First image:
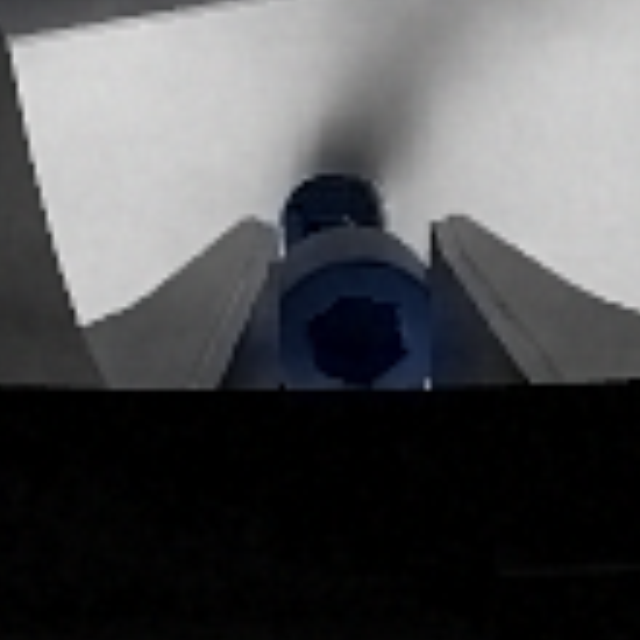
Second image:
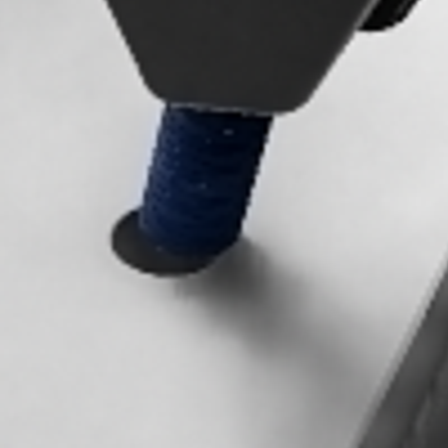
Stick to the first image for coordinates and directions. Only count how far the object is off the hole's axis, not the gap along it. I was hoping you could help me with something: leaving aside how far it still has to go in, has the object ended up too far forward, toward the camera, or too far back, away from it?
forward
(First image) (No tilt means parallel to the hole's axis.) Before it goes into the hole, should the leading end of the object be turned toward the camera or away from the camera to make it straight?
toward
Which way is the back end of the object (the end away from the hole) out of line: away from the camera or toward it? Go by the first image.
Toward it
